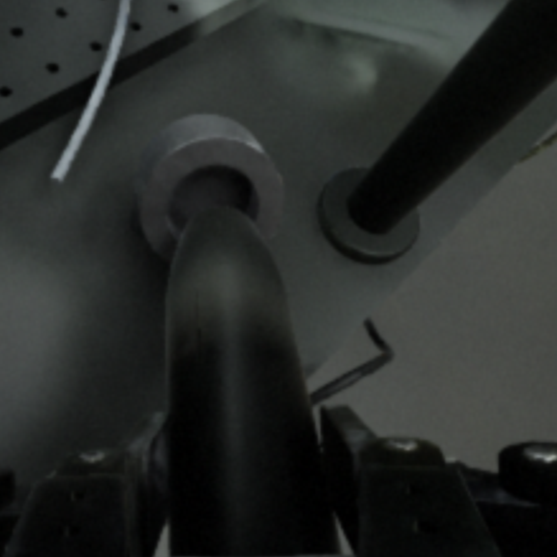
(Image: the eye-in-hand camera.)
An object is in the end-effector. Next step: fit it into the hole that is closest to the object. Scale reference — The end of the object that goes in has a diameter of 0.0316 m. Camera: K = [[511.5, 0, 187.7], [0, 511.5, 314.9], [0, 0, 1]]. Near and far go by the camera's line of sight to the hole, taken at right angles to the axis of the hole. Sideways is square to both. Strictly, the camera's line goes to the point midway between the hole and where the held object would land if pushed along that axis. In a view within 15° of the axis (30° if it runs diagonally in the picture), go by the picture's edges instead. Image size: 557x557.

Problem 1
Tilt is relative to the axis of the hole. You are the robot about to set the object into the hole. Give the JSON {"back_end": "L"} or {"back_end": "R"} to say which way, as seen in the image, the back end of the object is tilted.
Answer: {"back_end": "L"}
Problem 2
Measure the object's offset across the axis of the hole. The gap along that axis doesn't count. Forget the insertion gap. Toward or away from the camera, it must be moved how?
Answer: Toward the camera
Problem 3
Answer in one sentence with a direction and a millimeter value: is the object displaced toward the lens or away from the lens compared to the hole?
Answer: It is displaced 6 mm away from the lens.
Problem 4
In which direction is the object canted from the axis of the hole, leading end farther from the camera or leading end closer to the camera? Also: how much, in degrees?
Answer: Closer, 13°
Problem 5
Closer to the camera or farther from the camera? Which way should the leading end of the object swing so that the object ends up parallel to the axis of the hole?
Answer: Farther
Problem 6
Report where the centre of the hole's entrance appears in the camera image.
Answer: x=212, y=211
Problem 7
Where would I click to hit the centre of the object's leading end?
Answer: x=218, y=231
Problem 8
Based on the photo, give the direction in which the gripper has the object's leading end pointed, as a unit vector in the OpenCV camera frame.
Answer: [-0.04, -0.79, 0.61]
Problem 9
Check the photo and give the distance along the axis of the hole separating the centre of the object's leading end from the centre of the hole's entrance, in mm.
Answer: 5 mm
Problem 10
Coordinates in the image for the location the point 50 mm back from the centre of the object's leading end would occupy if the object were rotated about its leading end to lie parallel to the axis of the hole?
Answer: x=249, y=312
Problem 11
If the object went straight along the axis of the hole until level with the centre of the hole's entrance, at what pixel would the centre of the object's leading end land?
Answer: x=215, y=225
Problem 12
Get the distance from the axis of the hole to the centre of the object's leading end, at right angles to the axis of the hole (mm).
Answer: 6 mm
